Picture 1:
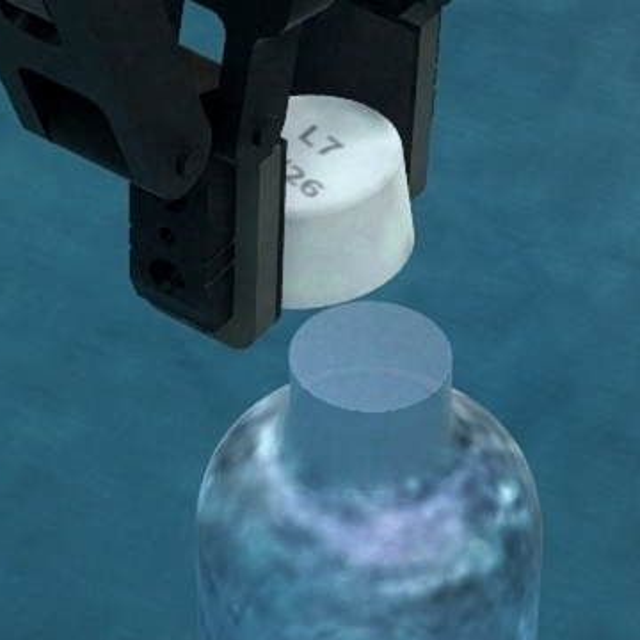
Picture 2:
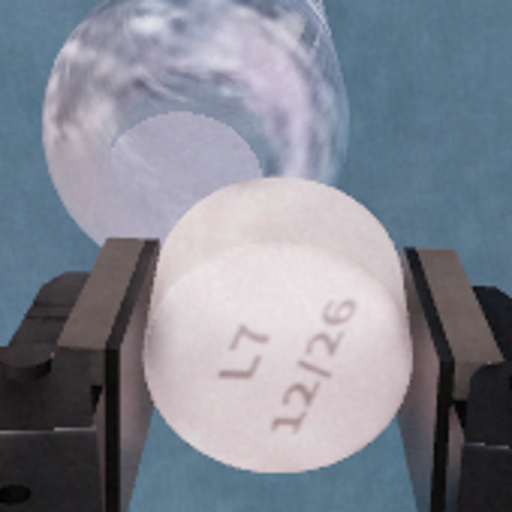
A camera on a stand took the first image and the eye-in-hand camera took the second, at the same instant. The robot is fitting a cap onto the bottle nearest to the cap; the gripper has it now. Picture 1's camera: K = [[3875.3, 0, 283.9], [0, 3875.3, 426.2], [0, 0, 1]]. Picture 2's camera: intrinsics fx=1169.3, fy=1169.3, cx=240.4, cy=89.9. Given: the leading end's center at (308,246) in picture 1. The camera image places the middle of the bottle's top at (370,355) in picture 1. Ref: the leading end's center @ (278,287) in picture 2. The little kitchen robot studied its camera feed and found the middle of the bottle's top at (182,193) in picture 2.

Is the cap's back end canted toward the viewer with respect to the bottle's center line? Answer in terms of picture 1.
No
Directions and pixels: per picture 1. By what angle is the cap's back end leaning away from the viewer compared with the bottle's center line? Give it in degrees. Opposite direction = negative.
5
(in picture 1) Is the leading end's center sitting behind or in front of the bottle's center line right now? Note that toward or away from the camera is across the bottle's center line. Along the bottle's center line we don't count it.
In front
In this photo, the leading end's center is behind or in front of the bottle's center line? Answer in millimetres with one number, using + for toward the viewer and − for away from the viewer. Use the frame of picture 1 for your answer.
10.9
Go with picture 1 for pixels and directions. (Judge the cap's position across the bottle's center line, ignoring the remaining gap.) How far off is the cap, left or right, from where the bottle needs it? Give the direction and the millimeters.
9.9 mm left
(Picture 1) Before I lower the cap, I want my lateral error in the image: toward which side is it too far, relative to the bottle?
The left.
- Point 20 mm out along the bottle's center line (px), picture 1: (372,261)
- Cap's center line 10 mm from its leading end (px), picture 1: (302,192)
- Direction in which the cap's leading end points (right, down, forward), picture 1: [0.10, 0.78, 0.62]
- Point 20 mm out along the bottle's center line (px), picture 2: (173,237)
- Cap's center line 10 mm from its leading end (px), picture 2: (278,330)
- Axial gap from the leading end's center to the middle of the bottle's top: 32.3 mm
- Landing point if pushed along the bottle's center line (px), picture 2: (274,207)
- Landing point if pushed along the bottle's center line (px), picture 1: (306,401)
